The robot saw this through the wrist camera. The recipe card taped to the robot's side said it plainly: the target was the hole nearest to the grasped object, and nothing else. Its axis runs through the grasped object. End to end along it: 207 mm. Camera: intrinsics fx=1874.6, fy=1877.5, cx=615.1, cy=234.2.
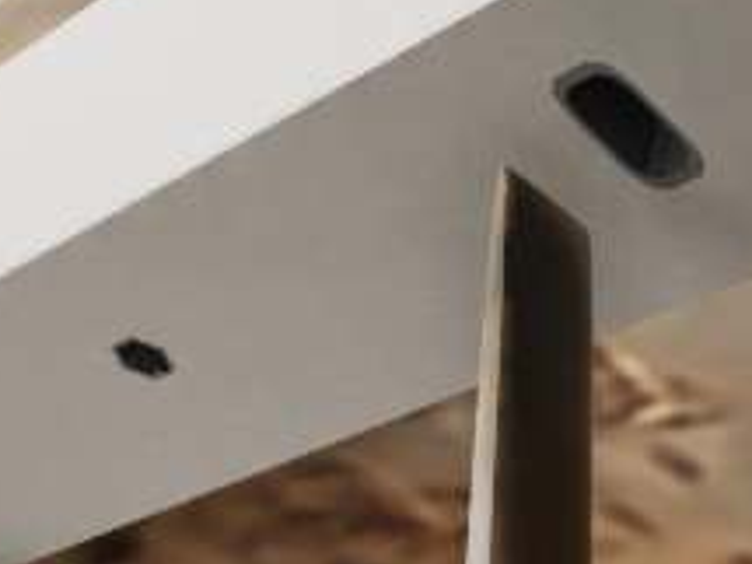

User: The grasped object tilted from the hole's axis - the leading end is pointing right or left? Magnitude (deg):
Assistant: 11 degrees left

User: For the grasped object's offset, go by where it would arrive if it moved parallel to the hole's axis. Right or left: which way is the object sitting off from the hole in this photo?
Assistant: left

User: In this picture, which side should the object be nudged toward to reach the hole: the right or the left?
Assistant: It should be nudged toward the right.

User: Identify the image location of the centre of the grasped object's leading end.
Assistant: (545, 199)

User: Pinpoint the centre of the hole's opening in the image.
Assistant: (629, 127)

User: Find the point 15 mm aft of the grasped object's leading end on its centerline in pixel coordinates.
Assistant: (538, 373)

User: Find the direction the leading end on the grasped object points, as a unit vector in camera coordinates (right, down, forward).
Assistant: [0.01, -0.75, 0.66]

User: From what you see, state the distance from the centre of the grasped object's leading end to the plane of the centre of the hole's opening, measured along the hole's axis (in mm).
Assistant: 8.0

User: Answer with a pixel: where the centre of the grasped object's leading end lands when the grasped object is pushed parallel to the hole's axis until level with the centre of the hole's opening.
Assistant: (570, 118)
